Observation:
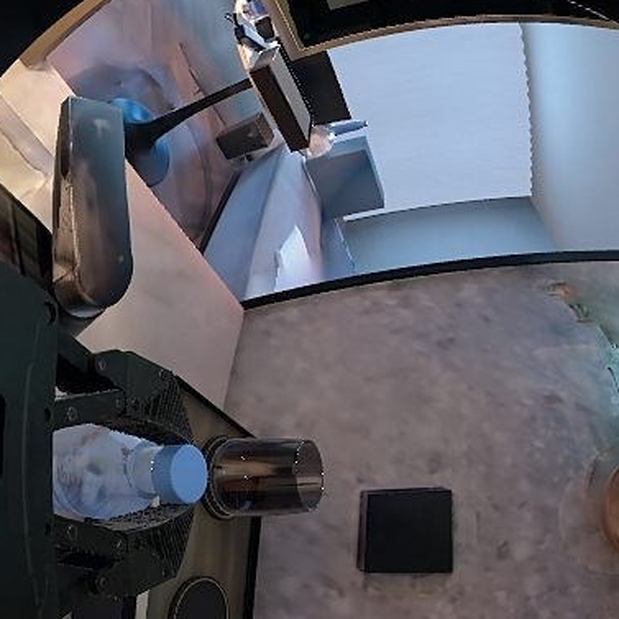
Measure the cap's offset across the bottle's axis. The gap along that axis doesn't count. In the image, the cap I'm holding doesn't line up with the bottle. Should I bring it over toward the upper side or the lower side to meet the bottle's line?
upper
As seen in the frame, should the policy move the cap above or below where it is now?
Above
